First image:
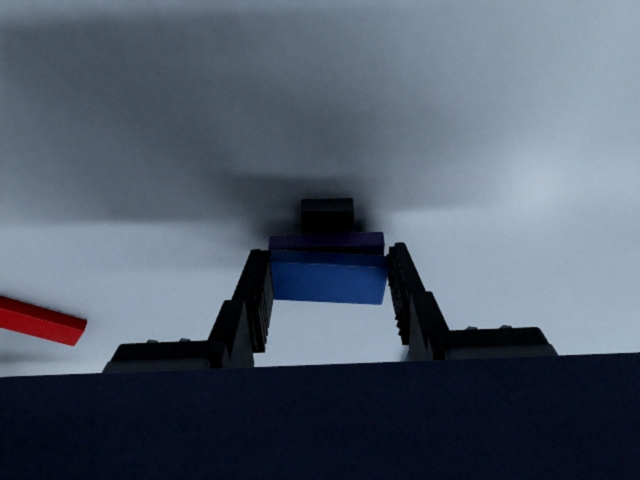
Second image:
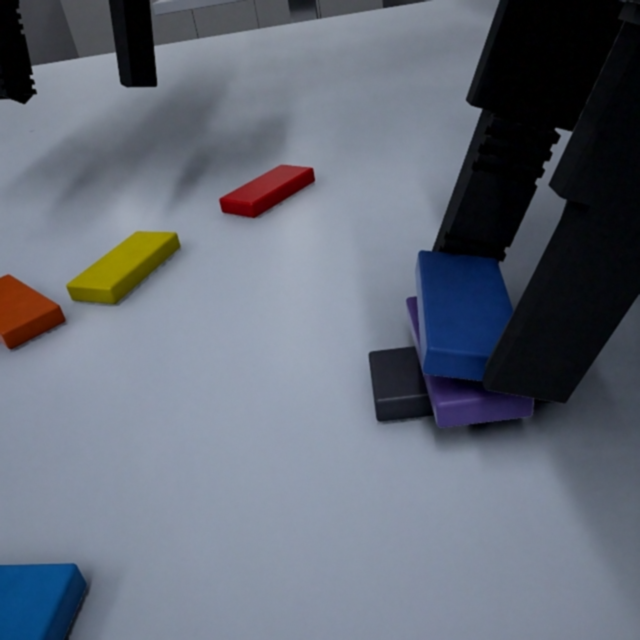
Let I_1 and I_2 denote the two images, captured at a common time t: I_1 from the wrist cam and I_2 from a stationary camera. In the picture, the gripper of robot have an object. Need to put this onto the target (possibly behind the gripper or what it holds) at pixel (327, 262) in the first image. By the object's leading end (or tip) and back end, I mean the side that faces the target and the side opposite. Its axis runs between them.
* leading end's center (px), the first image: (327, 271)
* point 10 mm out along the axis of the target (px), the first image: (327, 284)
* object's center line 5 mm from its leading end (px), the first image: (327, 280)
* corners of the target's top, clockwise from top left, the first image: (266, 248), (385, 244), (383, 276), (273, 279)
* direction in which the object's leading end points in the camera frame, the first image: [0.00, -0.61, 0.79]
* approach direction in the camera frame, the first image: [0.00, -0.77, 0.64]
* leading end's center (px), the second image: (461, 322)
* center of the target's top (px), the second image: (461, 337)
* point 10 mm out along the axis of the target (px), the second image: (460, 300)
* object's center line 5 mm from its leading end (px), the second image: (465, 303)
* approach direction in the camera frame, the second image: [0.14, 0.83, 0.53]
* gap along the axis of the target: 4.2 mm
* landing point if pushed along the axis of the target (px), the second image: (461, 337)
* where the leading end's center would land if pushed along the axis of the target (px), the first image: (327, 262)
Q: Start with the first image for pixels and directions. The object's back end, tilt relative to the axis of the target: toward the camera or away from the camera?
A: toward
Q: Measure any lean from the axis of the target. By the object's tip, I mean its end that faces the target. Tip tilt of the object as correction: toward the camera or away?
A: As correction, the tip should be tilted 13° toward the camera.
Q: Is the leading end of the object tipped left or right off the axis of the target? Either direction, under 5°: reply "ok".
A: ok
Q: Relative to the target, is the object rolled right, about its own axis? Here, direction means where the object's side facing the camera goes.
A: yes
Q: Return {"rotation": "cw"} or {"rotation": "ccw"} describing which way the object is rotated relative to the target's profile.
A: {"rotation": "cw"}
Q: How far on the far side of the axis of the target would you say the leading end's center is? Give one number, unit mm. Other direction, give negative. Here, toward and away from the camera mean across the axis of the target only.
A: 0.1
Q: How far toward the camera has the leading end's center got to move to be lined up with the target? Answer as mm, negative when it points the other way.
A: 0.1
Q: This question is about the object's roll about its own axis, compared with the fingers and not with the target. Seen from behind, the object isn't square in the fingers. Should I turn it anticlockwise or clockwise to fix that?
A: anticlockwise
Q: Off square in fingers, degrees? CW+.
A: +7°
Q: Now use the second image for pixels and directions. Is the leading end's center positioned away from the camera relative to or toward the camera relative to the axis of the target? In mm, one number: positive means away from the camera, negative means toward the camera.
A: 0.0
